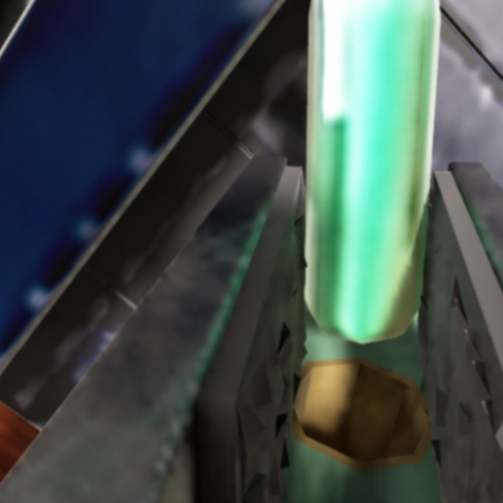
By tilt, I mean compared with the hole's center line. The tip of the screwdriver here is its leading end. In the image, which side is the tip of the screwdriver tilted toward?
Right

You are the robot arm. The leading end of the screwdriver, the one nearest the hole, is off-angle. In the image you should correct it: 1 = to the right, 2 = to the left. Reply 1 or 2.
2

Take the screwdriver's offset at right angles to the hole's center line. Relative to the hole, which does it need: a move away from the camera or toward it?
away

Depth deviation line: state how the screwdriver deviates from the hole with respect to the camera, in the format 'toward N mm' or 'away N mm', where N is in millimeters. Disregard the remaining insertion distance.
toward 2.1 mm

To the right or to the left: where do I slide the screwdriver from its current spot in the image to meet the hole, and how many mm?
To the right, 2.4 mm
